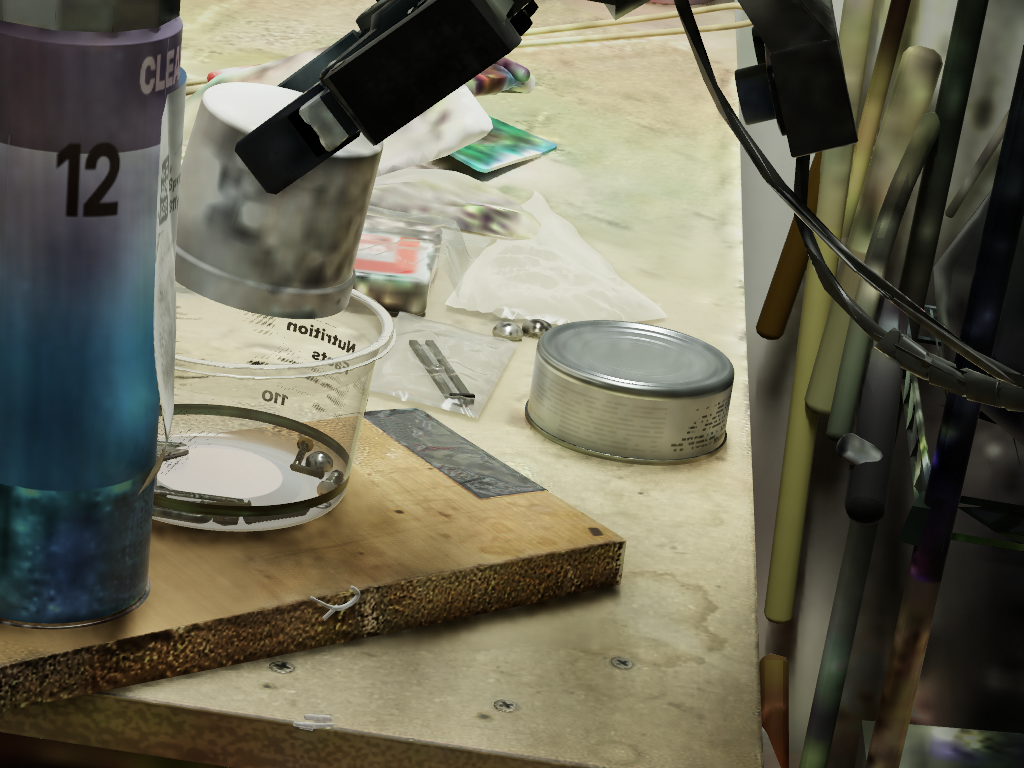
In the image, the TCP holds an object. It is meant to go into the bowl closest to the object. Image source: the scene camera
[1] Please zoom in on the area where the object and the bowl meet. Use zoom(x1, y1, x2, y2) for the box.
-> zoom(0, 30, 550, 580)
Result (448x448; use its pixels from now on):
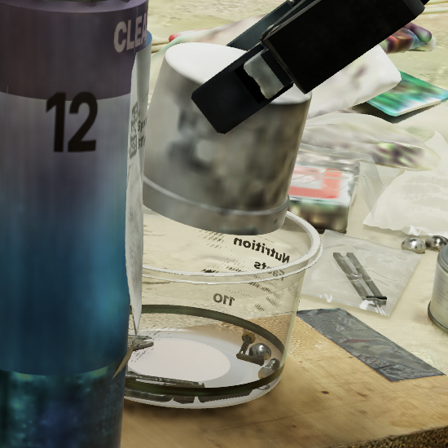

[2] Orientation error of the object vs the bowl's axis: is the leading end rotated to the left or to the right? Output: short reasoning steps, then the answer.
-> Leading end at [204, 198]
20 mm back along its center line: [216, 156]
If it were straight, that would be at [209, 154]
The difference has a component of 7.4 px to the right
At about 2.36 px/mm, that's 7.4 / 2.36 = 3.1 mm
Its tail end leans asin(3.1 / 20) = 9° that way, so its leading end points to the left
So: Left

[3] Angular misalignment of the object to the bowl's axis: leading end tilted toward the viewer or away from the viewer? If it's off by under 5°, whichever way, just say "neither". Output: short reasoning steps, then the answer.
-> If it were straight, the object would be seen about 72° from end-on
It's seen about 69° from end-on
Its tail end leans 72 - 69 = 3° toward the viewer, so its leading end points away from the viewer
So: neither

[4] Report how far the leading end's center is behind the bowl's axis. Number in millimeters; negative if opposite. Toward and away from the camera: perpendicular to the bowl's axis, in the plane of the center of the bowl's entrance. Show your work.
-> Leading end at [204, 198], bowl at [188, 228]
Gap along the axis ≈ 17.5 mm
Pushed straight in, it lands at [200, 237]
Its miss has a component of 7.2 px toward the viewer
Scale that way ≈ 0.75 px/mm
Offset = 7.2 / 0.75 = 9.6 mm
So: -9.6

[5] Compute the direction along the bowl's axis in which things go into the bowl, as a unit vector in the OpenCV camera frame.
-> [-0.13, 0.93, 0.34]
